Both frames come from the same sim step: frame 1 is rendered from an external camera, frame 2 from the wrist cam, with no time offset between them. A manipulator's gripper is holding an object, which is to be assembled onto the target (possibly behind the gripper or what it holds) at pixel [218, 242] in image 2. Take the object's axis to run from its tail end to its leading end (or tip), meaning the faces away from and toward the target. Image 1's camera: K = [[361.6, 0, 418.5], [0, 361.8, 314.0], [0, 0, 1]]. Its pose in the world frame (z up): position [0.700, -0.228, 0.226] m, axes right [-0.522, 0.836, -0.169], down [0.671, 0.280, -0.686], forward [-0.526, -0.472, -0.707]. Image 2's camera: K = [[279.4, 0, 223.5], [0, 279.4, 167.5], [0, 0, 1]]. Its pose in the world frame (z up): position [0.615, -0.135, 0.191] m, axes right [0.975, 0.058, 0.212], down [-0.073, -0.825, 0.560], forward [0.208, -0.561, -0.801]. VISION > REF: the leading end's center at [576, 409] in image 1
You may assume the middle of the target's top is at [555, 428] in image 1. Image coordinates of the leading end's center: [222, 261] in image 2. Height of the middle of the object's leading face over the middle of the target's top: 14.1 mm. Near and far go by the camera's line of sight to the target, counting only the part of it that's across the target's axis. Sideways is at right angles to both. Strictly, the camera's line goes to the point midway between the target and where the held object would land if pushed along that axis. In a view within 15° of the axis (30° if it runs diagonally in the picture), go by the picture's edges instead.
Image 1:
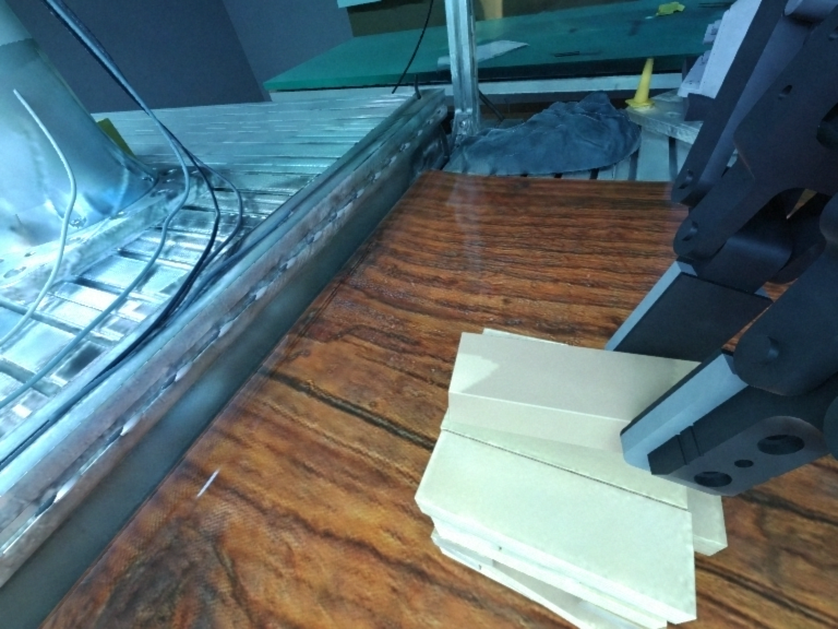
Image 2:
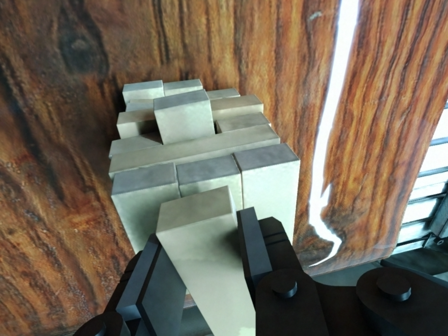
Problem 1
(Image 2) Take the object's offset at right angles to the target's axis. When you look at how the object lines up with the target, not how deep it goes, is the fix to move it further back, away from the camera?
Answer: Yes
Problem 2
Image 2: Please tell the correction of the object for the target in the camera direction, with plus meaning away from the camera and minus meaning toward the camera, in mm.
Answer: +4.7 mm
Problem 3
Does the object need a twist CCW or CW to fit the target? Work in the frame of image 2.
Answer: It needs a 10° twist CW.
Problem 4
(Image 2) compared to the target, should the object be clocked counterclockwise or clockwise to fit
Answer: clockwise
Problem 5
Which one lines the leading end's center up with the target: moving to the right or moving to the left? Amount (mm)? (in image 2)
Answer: 0.4 mm right
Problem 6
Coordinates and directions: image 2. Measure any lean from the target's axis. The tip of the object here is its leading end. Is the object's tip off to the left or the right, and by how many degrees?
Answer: The right, 7°
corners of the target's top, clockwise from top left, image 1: [462, 371], [686, 428], [689, 511], [438, 428]
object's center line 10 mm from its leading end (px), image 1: [583, 389]
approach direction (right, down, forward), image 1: [0.17, 0.69, 0.71]
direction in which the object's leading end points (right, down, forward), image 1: [0.06, 0.76, 0.65]
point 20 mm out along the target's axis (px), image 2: [228, 280]
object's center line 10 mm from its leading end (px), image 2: [224, 282]
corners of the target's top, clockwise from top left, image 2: [177, 185], [241, 172], [247, 281], [202, 292]
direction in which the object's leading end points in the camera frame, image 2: [-0.08, -0.53, 0.85]
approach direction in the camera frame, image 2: [-0.21, -0.56, 0.80]
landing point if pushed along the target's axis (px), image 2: [216, 236]
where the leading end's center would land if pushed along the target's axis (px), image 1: [570, 430]
